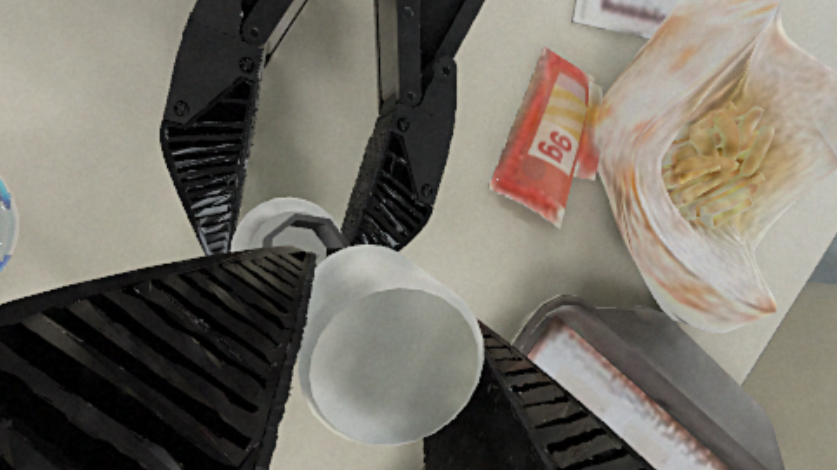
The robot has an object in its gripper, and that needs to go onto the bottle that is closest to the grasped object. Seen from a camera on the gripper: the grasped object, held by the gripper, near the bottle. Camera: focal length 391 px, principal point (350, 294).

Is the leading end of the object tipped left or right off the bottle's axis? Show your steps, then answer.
Leading end at (365, 310)
20 mm back along its center line: (386, 351)
If it were straight, that would be at (402, 329)
The difference has a component of 14.9 px left
At about 6.09 px/mm, that's 14.9 / 6.09 = 2.4 mm
Its tail end leans asin(2.4 / 20) = 7° that way, so its leading end points right
So: right
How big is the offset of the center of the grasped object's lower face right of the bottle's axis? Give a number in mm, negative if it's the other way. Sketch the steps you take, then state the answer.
Leading end at (365, 310), bottle at (308, 258)
Gap along the axis ≈ 17.9 mm
Pushed straight on, it lands at (344, 300)
Its miss has a component of 36.2 px right
Scale that way ≈ 4.04 px/mm
Offset = 36.2 / 4.04 = 9.0 mm
So: 9.0
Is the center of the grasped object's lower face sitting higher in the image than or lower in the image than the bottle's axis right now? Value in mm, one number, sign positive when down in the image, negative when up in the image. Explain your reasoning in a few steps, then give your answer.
Leading end at (365, 310), bottle at (308, 258)
Gap along the axis ≈ 17.9 mm
Pushed straight on, it lands at (344, 300)
Its miss has a component of 42.6 px down in the image
Scale that way ≈ 4.1 px/mm
Offset = 42.6 / 4.1 = 10.4 mm
So: 10.4
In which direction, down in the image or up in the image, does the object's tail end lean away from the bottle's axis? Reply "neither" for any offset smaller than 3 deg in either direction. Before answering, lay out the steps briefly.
Leading end at (365, 310)
20 mm back along its center line: (386, 351)
If it were straight, that would be at (402, 329)
The difference has a component of 22.5 px down in the image
At about 6.34 px/mm, that's 22.5 / 6.34 = 3.5 mm
Its tail end leans asin(3.5 / 20) = 10° that way, so its leading end points up in the image
So: down
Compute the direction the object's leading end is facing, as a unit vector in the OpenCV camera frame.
[-0.13, -0.28, 0.95]
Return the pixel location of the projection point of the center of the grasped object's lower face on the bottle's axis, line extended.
(321, 259)
